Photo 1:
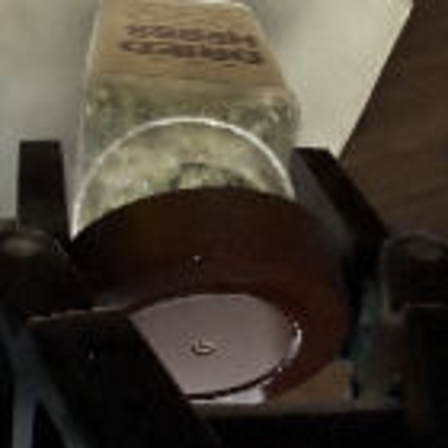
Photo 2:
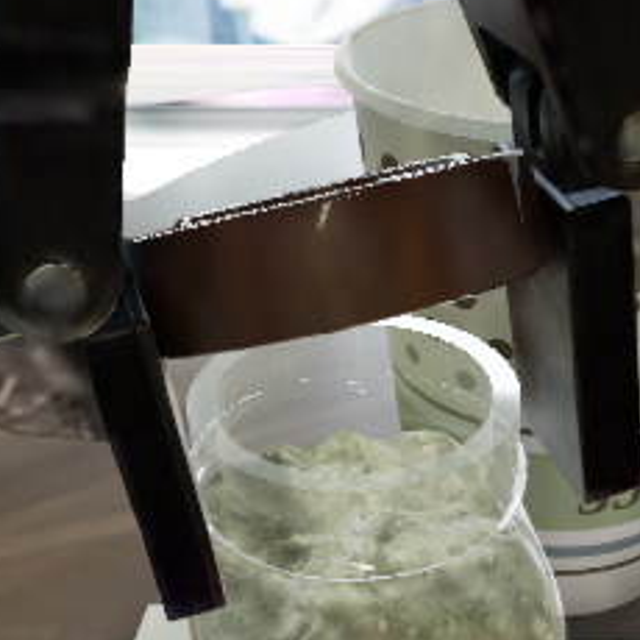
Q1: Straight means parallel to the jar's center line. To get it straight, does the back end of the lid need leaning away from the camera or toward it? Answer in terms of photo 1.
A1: Toward the camera

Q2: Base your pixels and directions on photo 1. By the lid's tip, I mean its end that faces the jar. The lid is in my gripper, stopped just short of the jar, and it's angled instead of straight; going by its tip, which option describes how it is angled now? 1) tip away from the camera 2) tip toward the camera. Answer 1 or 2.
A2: 2

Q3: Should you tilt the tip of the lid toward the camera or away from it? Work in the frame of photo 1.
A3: away

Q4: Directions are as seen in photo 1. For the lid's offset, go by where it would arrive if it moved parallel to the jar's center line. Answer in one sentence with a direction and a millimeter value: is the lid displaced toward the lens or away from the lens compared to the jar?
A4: It is displaced 1.0 mm toward the lens.

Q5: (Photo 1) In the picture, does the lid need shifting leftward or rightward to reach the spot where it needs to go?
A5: It needs shifting leftward.

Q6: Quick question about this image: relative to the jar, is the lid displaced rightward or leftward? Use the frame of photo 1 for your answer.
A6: It's displaced rightward.

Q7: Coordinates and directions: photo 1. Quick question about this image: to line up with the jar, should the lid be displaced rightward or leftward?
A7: It should be displaced leftward.
